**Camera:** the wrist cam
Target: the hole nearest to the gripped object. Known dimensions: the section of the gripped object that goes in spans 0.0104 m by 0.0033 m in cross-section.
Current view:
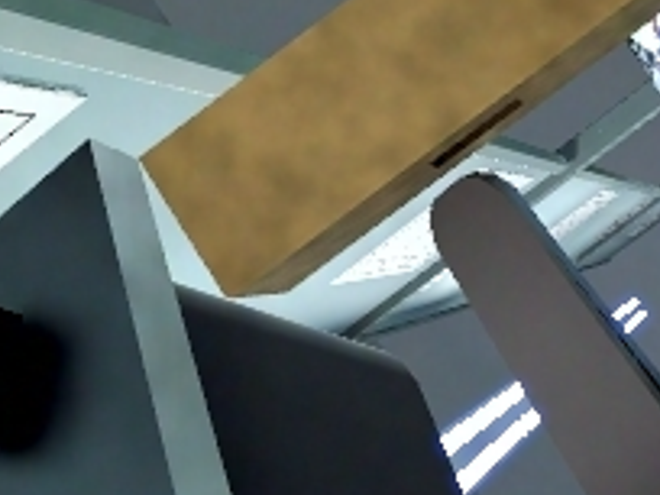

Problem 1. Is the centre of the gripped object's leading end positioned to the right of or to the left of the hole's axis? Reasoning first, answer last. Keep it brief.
Leading end at (454, 186), hole at (476, 133)
Gap along the axis ≈ 3.7 mm
Pushed straight in, it lands at (433, 157)
Its miss has a component of 48.3 px to the left
Scale that way ≈ 9.66 px/mm
Offset = 48.3 / 9.66 = 5.0 mm
=> Left
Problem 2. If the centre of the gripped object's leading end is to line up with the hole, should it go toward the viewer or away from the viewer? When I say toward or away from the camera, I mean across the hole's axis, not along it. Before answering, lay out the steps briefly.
Leading end at (454, 186), hole at (476, 133)
Gap along the axis ≈ 3.7 mm
Pushed straight in, it lands at (433, 157)
Its miss has a component of 5.8 px toward the viewer
Scale that way ≈ 1.98 px/mm
Offset = 5.8 / 1.98 = 2.9 mm
=> Away
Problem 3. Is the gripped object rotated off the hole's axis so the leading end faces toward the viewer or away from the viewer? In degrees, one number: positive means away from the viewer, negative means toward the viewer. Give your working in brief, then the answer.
If it were straight, the gripped object would be seen about 80° from end-on
It's seen about 79° from end-on
Its rear end leans 80 - 79 = 1° toward the viewer, so its leading end points away from the viewer
=> 1
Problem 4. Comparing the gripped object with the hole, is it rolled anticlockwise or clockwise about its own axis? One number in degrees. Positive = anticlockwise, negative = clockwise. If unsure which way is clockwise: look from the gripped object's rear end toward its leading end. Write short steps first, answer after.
Across its leading end, its midline runs from (429, 207) to (479, 163)
Matched to the hole, that would run from (424, 208) to (484, 163)
So it's rolled about 20° anticlockwise
=> 20
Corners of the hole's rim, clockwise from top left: (427, 165), (517, 97), (524, 103), (437, 168)
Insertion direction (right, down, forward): [-0.58, -0.78, 0.22]
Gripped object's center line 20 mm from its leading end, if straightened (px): (570, 351)
